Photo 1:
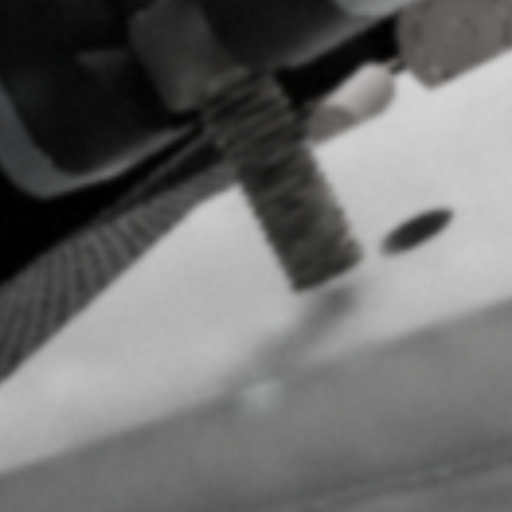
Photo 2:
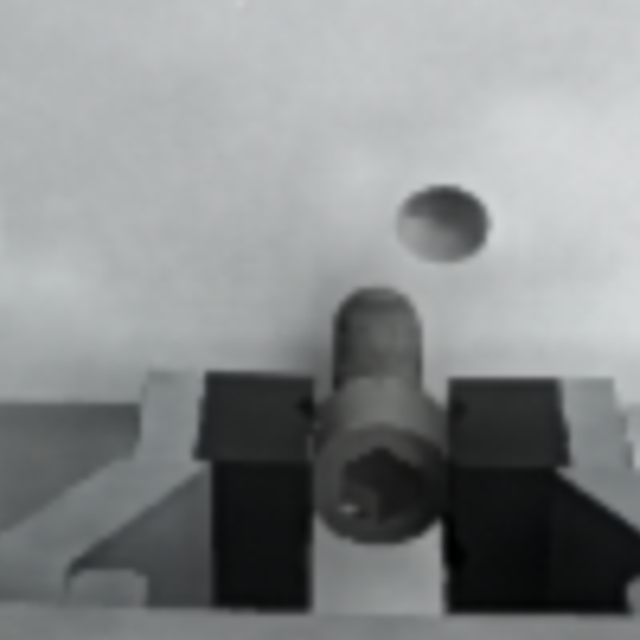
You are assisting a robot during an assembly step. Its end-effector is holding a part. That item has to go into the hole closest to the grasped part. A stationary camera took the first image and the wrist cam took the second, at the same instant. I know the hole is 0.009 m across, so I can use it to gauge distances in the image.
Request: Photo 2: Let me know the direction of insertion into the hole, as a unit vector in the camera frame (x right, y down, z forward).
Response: [-0.11, -0.55, 0.83]
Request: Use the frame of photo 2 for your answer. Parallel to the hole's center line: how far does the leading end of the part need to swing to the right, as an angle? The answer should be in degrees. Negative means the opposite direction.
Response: -0.5
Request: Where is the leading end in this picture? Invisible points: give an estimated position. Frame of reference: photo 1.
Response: (330, 273)
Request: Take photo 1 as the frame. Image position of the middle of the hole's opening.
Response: (412, 231)
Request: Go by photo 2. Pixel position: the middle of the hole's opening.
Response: (441, 227)
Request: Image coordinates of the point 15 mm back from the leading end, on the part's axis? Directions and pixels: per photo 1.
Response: (257, 133)
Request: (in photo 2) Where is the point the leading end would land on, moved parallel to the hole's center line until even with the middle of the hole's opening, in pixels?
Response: (376, 308)
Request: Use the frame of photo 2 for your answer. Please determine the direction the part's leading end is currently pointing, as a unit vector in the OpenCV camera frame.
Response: [-0.10, -0.42, 0.90]
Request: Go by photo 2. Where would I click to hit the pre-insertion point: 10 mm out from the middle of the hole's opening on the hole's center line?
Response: (446, 291)
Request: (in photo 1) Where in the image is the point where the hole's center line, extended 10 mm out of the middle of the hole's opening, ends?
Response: (367, 148)
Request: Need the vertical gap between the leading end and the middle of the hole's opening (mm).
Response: 2.4
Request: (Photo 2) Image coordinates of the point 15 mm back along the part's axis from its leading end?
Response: (378, 405)
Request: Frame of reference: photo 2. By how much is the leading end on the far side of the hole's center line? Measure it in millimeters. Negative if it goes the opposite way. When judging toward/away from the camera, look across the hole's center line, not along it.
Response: 9.2
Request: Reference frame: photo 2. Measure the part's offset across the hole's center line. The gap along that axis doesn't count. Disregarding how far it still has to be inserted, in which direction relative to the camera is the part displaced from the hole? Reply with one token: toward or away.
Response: away
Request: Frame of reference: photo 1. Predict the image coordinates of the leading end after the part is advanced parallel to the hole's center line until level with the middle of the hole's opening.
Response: (341, 294)
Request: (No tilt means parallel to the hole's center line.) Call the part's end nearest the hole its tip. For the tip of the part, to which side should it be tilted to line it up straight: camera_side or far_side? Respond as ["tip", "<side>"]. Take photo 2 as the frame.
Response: ["tip", "camera_side"]
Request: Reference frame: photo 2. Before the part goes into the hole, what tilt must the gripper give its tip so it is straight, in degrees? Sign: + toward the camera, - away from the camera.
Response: +9.0°
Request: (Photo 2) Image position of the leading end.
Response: (377, 323)
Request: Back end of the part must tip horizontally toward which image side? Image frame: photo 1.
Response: Left
